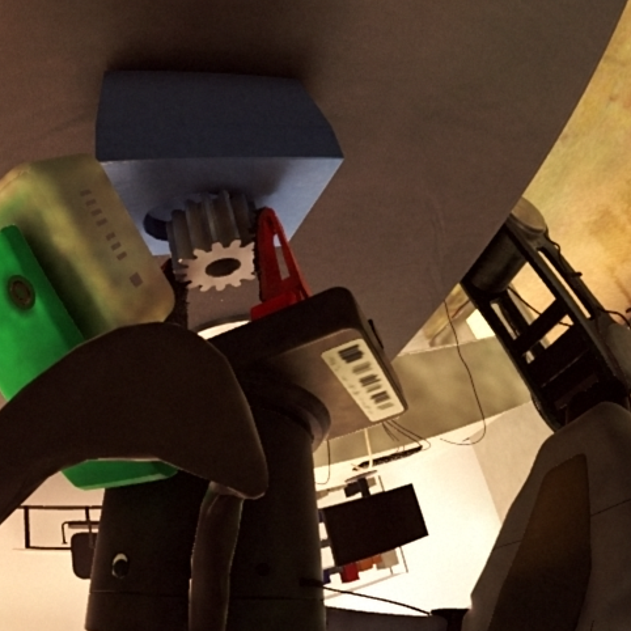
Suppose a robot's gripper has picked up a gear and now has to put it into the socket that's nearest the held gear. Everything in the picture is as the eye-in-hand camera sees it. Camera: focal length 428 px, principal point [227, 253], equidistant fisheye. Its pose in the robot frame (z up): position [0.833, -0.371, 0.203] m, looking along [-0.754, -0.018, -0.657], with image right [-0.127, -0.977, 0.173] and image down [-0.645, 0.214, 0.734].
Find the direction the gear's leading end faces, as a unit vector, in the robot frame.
[0.18, 0.01, -0.98]

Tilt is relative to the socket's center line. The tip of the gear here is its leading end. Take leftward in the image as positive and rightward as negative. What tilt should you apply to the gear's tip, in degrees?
-1.8°

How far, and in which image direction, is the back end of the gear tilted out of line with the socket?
1.8° to the right

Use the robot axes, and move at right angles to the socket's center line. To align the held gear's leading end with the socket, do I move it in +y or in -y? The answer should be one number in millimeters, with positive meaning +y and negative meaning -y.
+10

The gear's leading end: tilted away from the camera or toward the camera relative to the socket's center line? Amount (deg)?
Away, 6.3°

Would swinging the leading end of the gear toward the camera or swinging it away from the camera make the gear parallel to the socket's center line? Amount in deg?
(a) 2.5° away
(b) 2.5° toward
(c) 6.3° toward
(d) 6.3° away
c

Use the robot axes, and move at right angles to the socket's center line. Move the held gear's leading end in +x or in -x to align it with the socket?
-x

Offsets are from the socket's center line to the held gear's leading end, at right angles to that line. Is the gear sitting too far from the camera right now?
No

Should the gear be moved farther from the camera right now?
Yes

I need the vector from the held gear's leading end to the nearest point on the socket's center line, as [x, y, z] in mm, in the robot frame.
[-2.4, 10.1, -1.0]
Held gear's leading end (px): [212, 220]
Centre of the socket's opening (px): [190, 220]
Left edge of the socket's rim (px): [143, 228]
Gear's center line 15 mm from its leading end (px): [218, 247]
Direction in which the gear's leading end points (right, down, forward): [-0.20, -0.84, 0.51]
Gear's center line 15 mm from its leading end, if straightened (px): [217, 249]
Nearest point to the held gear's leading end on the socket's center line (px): [191, 227]
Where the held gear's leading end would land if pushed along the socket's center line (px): [210, 213]
